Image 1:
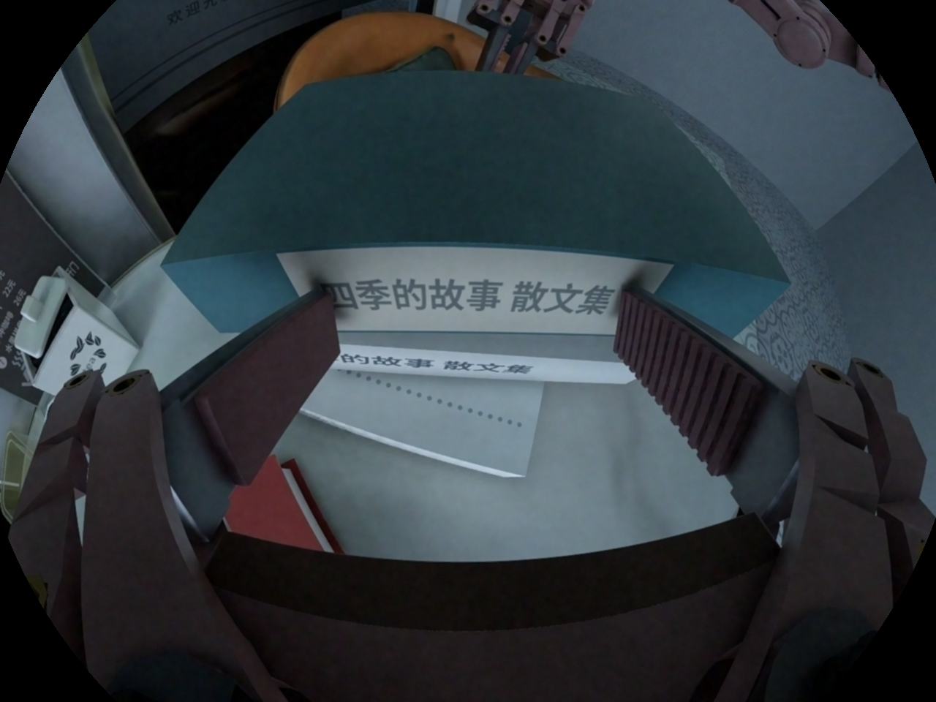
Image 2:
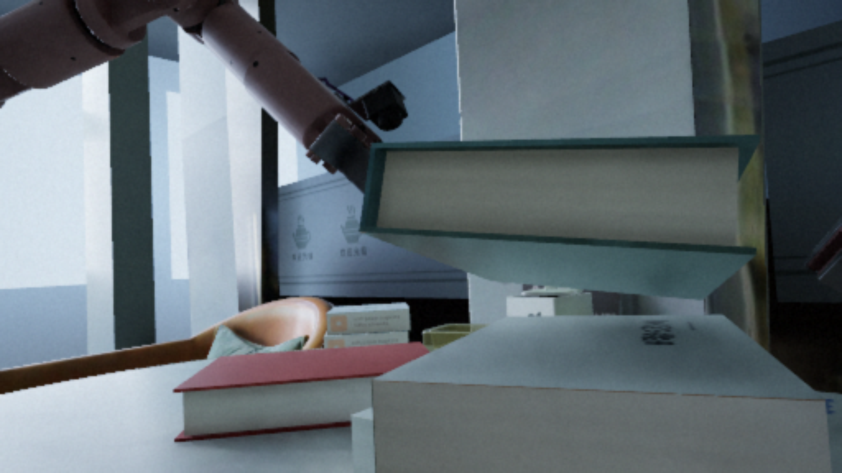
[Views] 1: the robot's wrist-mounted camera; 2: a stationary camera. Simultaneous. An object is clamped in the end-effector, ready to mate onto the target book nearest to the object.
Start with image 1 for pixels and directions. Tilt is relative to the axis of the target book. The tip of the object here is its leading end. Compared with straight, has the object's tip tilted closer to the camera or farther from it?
Closer to the camera.
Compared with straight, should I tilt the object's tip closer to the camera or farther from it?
Farther from the camera.
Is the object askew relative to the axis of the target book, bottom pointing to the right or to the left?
right
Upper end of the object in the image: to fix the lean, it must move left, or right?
right
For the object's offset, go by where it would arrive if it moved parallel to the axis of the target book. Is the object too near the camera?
Yes
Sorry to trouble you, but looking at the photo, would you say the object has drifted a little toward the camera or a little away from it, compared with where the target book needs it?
toward
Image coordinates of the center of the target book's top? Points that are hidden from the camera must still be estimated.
[472, 228]
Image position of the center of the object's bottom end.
[484, 197]
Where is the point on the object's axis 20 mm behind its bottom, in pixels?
[488, 162]
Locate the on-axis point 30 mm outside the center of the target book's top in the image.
[483, 191]
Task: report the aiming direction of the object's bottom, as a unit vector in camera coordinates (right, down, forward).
[-0.04, 0.47, 0.88]
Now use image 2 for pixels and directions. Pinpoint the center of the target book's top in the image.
[593, 338]
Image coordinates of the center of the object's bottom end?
[567, 273]
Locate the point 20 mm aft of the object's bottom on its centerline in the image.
[570, 239]
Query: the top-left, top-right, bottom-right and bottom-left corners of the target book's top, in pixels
[370, 380], [507, 316], [723, 314], [827, 399]
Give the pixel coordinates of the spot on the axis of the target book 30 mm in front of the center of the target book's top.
[589, 284]
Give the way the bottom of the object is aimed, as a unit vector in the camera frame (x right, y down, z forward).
[-0.12, 0.98, -0.14]
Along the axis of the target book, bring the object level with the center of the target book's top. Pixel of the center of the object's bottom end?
[571, 338]
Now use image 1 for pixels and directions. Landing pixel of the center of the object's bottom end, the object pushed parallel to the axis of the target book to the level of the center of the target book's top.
[469, 243]
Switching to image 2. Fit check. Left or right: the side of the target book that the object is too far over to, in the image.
Left
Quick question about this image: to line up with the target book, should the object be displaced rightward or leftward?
It should be displaced rightward.
